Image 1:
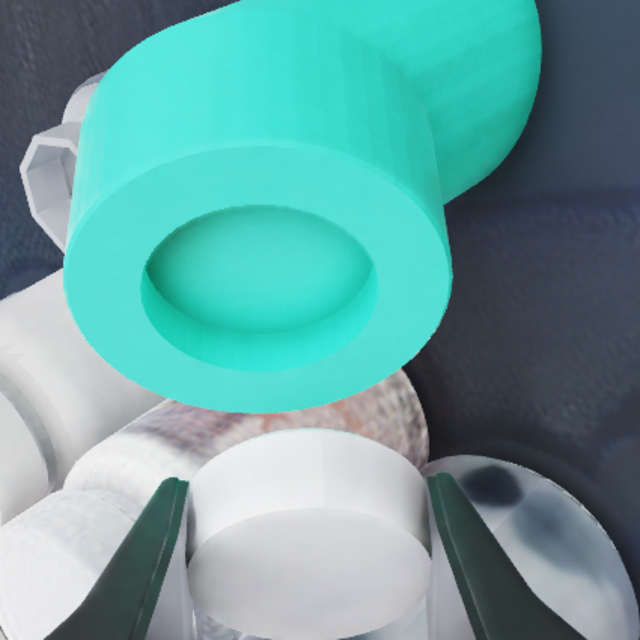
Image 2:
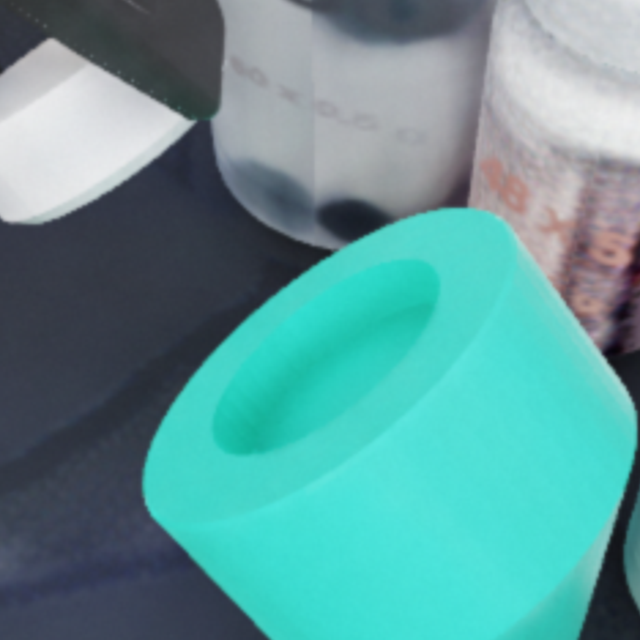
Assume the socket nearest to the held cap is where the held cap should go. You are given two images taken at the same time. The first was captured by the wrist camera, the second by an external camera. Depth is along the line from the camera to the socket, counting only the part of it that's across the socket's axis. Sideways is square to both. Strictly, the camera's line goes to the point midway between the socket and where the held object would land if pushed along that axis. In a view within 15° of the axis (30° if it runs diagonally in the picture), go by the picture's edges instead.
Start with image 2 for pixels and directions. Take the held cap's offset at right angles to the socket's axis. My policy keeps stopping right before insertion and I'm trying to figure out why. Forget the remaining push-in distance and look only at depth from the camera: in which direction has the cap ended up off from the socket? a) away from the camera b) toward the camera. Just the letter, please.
a
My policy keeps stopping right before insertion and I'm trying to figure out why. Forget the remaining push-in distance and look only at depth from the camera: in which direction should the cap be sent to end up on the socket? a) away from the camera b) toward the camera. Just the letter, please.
b
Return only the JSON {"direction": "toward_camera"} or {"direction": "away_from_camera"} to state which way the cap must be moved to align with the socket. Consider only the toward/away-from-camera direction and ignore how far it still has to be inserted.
{"direction": "toward_camera"}
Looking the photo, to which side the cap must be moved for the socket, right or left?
Right
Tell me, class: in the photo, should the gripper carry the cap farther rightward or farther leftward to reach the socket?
It should carry it farther rightward.
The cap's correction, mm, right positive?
2.5 mm
